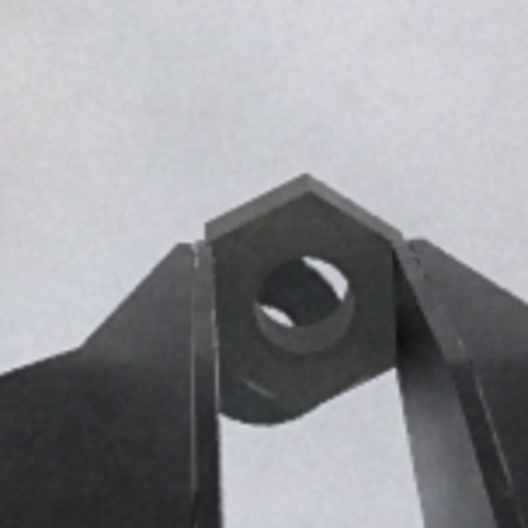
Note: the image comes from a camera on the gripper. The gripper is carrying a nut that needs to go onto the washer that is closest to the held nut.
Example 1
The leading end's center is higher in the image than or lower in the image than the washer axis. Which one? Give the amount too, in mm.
higher, 6 mm

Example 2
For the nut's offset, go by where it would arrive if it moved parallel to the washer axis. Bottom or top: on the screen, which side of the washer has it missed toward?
top

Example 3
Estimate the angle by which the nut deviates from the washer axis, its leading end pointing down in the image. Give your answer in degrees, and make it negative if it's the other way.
-9.7

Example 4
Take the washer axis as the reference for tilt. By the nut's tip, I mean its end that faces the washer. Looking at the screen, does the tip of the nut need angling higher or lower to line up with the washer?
Lower
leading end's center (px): (299, 278)
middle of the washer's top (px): (263, 340)

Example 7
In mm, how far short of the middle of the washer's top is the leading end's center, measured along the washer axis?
Can't tell exactly when looking along the axis: roughly 0 to 13 mm. A side view would settle it.
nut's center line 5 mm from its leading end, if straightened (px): (301, 289)
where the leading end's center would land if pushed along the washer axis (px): (296, 267)
